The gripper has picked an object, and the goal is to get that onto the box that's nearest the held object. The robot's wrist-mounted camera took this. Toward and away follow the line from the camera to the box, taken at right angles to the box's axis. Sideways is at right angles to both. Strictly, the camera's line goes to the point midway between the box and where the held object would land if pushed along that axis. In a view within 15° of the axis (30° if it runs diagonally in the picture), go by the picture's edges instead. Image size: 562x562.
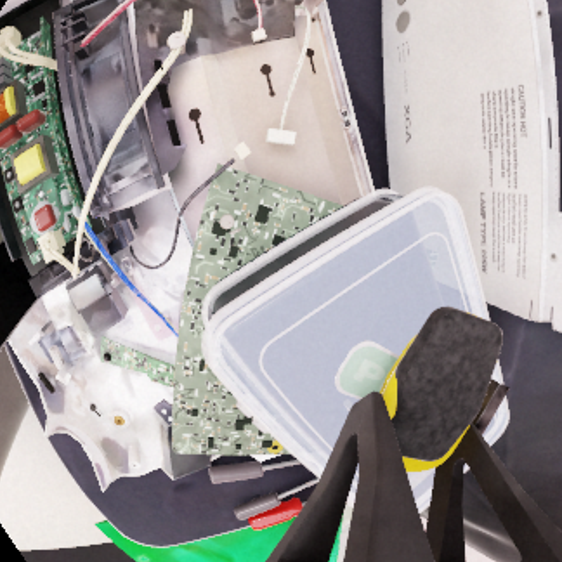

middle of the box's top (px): (420, 412)
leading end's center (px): (417, 384)
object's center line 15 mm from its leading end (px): (436, 400)
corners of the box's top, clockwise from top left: (204, 349), (454, 189), (510, 425), (398, 532)
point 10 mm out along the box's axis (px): (435, 423)
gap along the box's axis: 7.6 mm
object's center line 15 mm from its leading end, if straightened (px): (444, 403)
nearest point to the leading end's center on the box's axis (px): (431, 420)
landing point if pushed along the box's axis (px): (406, 375)
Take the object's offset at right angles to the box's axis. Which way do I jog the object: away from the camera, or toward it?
away
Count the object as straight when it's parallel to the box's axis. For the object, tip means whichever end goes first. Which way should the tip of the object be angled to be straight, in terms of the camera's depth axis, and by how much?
Toward the camera, 14°
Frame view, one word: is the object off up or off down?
up
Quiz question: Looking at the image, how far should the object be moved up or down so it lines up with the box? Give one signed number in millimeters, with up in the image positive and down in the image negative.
-8.4 mm
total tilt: 15°
